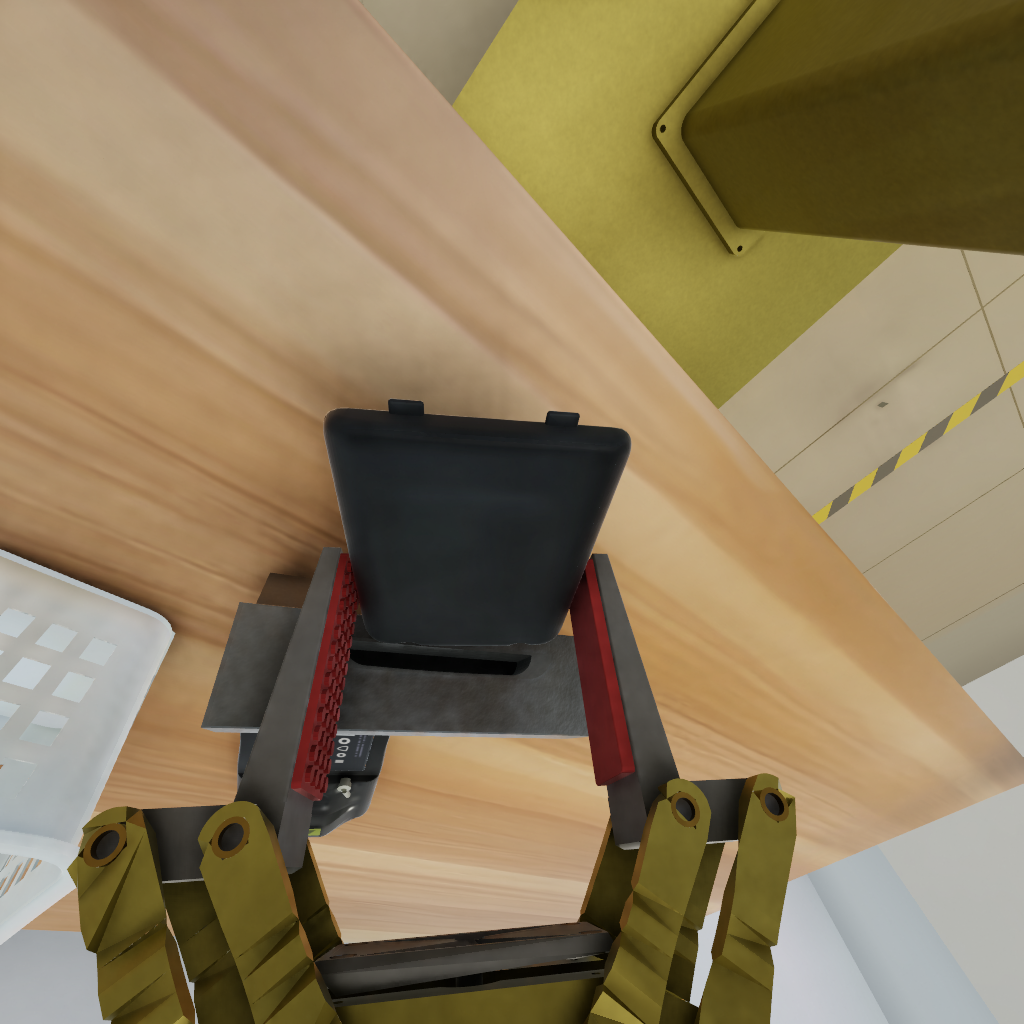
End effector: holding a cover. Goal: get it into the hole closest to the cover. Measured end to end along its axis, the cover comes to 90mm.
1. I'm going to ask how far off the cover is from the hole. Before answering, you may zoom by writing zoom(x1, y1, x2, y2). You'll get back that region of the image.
zoom(160, 180, 780, 800)
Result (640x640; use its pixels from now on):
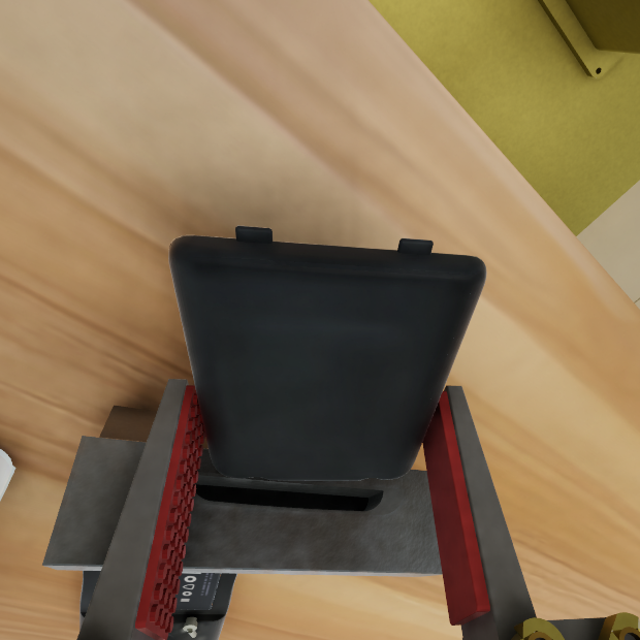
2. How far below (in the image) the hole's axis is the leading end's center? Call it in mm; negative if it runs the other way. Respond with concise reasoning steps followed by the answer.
Leading end at (314, 474), hole at (292, 495)
Gap along the axis ≈ 9.6 mm
Pushed straight in, it lands at (306, 480)
Its miss has a component of 16.1 px up in the image
Scale that way ≈ 3.0 px/mm
Offset = 16.1 / 3.0 = 5.4 mm
So: -5.4
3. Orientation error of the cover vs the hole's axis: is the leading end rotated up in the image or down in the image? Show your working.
Leading end at (314, 474)
50 mm back along its center line: (324, 376)
If it were straight, that would be at (372, 427)
The difference has a component of 49.8 px up in the image
At about 3.77 px/mm, that's 49.8 / 3.77 = 13.2 mm
Its back end leans asin(13.2 / 50) = 15° that way, so its leading end points down in the image
So: down
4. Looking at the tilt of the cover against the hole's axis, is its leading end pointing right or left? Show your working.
Leading end at (314, 474)
50 mm back along its center line: (324, 376)
If it were straight, that would be at (372, 427)
The difference has a component of 44.9 px left
At about 3.84 px/mm, that's 44.9 / 3.84 = 11.7 mm
Its back end leans asin(11.7 / 50) = 14° that way, so its leading end points right
So: right
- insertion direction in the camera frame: [-0.36, 0.46, 0.81]
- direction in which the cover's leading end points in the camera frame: [-0.12, 0.70, 0.71]
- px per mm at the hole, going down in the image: 3.1
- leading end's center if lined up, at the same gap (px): (299, 489)
